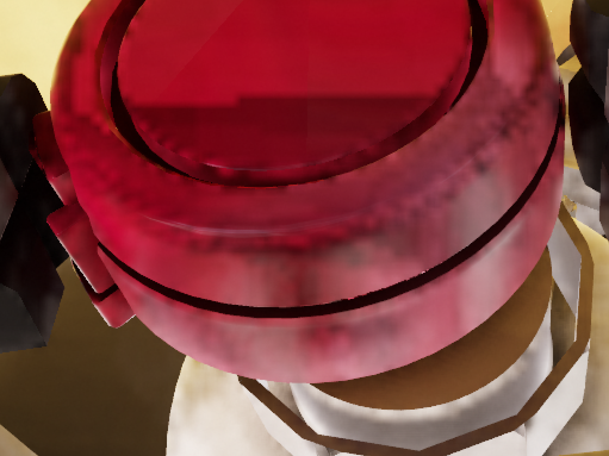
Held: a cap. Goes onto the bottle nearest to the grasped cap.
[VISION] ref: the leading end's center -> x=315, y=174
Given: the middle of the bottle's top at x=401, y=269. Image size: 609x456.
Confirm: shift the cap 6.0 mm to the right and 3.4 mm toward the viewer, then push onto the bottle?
Yes. It's already straight, so go ahead.
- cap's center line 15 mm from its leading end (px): x=284, y=62
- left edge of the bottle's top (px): x=258, y=306
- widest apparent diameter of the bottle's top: 295 px
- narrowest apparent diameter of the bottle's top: 251 px
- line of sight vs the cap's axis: 40 deg
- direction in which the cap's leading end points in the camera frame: [0.15, 0.64, 0.76]
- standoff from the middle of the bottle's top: 14.7 mm
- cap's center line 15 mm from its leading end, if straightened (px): x=281, y=62
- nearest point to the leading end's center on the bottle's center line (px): x=383, y=185
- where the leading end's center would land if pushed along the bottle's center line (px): x=340, y=257
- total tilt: 1 deg
